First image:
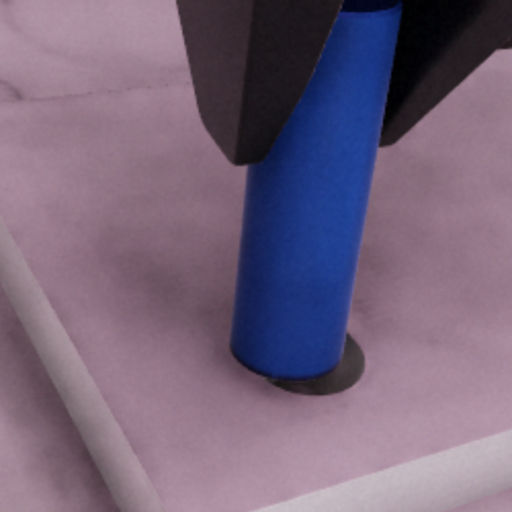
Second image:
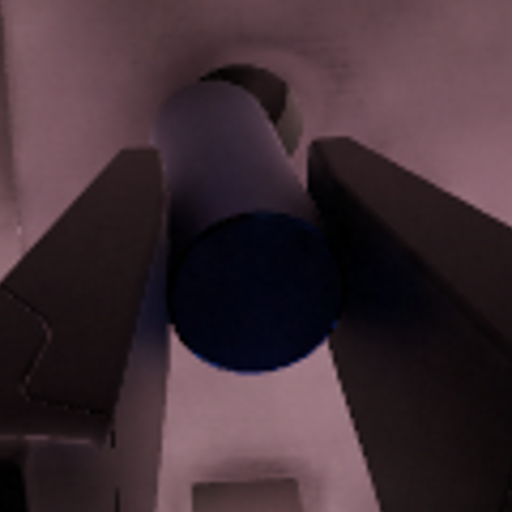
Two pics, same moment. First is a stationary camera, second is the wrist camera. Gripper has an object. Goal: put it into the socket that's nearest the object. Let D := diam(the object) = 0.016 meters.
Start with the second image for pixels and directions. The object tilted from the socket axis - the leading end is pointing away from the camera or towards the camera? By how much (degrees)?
6° away

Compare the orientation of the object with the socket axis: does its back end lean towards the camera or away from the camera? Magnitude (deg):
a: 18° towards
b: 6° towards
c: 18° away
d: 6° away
b
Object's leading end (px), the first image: (285, 350)
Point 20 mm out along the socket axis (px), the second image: (255, 189)
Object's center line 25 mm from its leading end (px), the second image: (229, 201)
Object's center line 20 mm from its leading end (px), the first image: (302, 224)
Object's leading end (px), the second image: (210, 137)

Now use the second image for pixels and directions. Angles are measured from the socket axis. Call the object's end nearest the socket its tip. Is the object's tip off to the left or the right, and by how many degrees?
The left, 2°

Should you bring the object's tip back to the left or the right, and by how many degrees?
The right, 2°
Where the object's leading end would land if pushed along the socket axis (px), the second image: (208, 131)
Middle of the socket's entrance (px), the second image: (238, 126)
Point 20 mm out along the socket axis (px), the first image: (329, 239)

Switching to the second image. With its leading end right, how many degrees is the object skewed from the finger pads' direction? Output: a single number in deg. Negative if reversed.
0
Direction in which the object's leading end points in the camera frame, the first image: [-0.11, 0.83, 0.55]
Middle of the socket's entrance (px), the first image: (305, 353)

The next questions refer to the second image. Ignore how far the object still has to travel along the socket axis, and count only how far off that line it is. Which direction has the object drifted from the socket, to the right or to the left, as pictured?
It has drifted to the left.

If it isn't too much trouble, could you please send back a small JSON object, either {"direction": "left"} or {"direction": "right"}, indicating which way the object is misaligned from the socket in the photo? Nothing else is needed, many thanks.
{"direction": "left"}
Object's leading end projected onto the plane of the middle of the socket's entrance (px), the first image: (283, 362)
